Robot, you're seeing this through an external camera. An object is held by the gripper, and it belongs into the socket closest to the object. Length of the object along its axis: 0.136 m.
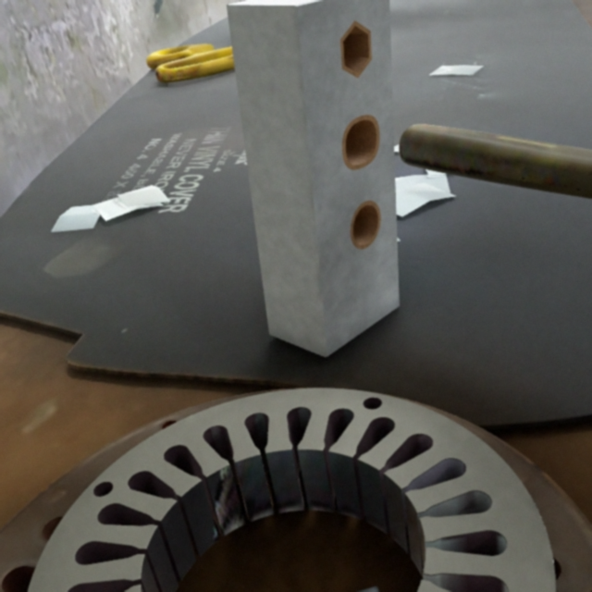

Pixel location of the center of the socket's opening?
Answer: (361, 142)
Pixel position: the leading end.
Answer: (407, 143)
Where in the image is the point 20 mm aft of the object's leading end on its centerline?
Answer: (471, 154)
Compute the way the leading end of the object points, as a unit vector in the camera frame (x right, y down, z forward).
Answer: [-0.74, -0.27, 0.62]
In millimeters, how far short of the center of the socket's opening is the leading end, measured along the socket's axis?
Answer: 11.2 mm
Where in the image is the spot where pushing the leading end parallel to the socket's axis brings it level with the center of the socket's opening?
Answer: (374, 138)
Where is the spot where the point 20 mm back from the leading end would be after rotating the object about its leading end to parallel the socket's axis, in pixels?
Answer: (471, 153)
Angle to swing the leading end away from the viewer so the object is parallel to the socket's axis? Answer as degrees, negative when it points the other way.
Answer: 0.8
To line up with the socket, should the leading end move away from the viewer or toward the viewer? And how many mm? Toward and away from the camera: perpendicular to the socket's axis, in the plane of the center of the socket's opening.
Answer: 5.7 mm toward
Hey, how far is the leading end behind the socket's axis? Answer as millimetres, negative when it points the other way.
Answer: 5.7
